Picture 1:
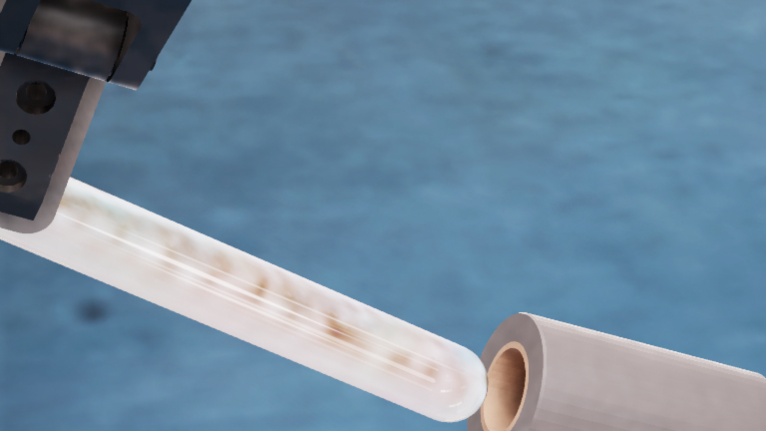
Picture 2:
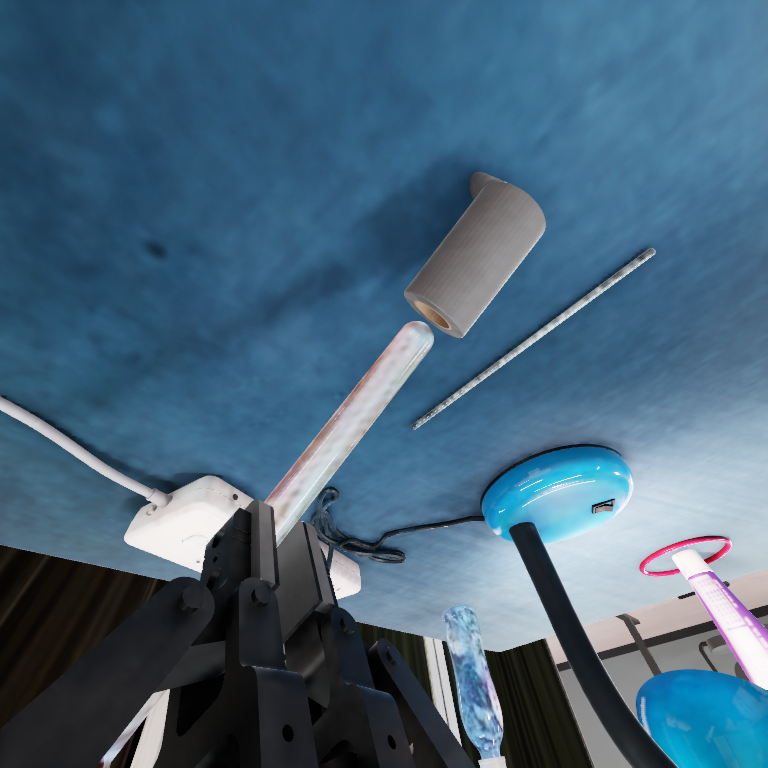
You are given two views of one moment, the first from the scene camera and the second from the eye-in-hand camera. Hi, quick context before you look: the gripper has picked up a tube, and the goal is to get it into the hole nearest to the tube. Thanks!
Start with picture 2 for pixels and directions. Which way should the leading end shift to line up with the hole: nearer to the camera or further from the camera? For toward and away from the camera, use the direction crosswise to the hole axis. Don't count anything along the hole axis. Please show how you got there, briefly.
Picture 2: leading end at (426, 325), hole at (432, 315)
Picture 1: leading end at (481, 396), hole at (504, 390)
Let g be the gap along the axis, d the offset away from picture 2's camera, and s the offset to the right in picture 2
s ≈ 0.5 mm
In picture 2 it looks 4.9 mm out along the axis: 0.98 g + 0.22 d = 4.9
In picture 1 it looks 2.2 mm across the axis (down is positive): 1.0 d + 0.09 s = 2.2
Solving: g = 4.5 mm, d = 2.2 mm
Answer: Nearer
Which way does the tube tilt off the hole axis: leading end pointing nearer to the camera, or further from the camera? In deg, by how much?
8° further
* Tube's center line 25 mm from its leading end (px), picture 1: (372, 350)
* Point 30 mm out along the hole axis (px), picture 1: (365, 357)
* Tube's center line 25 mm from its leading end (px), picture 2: (391, 370)
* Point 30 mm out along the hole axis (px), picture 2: (389, 371)
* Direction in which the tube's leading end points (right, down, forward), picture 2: [0.61, -0.78, 0.12]
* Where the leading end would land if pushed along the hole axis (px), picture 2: (432, 317)
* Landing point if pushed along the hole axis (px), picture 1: (502, 401)
